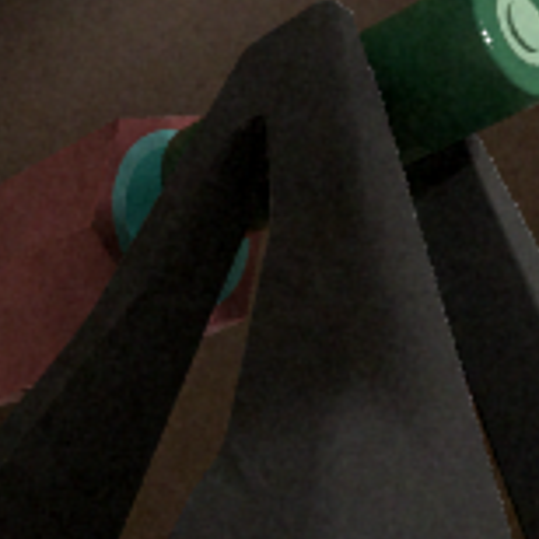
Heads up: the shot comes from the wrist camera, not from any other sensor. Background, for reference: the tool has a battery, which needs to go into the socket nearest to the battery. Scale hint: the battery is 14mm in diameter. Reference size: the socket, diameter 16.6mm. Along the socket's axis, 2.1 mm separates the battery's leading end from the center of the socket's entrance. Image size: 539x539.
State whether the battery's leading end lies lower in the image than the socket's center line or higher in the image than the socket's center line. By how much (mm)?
Higher, 2.0 mm

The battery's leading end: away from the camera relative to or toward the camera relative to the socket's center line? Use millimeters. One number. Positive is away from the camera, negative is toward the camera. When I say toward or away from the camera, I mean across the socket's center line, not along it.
2.8

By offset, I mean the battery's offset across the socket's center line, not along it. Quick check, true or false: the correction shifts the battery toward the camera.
True

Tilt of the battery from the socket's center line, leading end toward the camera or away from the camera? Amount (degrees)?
Toward, 1°

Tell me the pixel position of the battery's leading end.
x=203, y=187

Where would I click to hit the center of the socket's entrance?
x=183, y=217

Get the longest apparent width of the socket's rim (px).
152 px

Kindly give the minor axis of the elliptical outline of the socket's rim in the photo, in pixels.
107 px

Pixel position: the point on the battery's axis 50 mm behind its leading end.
x=528, y=24

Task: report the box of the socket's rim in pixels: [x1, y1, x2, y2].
[125, 145, 237, 293]

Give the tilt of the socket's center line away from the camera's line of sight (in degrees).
42°

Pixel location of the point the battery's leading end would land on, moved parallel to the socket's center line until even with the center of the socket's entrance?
x=192, y=192
